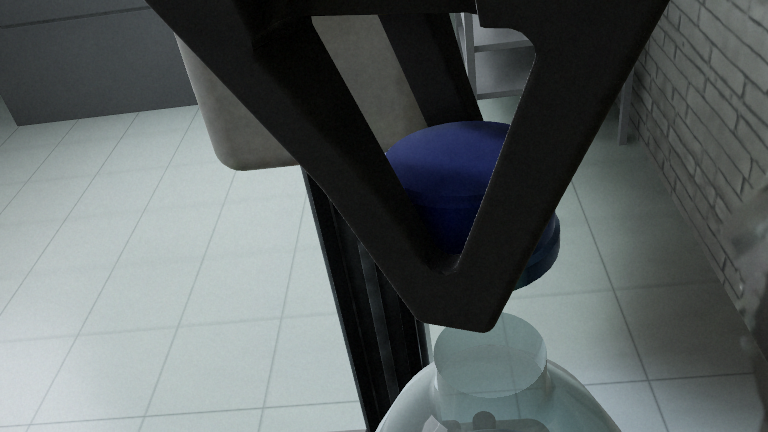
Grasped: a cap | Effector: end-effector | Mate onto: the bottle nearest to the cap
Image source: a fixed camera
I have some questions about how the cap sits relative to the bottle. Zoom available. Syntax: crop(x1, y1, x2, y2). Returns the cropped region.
crop(310, 72, 670, 432)
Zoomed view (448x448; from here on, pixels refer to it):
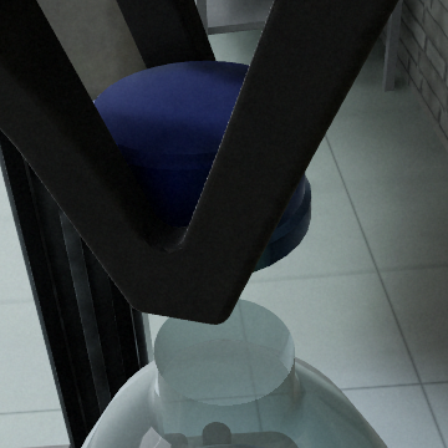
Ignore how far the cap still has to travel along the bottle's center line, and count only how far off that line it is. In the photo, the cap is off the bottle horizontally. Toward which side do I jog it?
The right side
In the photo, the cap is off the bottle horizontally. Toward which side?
The left side
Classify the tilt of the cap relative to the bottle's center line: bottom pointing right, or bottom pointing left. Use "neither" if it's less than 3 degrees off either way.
neither
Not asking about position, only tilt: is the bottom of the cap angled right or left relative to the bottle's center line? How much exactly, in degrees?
left, 1 degree
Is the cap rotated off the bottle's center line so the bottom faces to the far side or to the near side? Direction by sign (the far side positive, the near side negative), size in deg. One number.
-5
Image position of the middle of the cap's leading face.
[198, 212]
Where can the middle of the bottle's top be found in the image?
[223, 347]
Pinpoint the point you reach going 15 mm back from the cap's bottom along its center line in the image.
[193, 132]
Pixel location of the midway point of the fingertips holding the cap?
[213, 242]
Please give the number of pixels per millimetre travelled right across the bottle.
5.4
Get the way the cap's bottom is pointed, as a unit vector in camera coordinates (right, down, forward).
[0.12, 0.84, 0.52]
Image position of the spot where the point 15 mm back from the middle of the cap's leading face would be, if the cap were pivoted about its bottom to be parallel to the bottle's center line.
[192, 136]
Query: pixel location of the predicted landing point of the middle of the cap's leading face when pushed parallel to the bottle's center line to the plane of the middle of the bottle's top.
[208, 347]
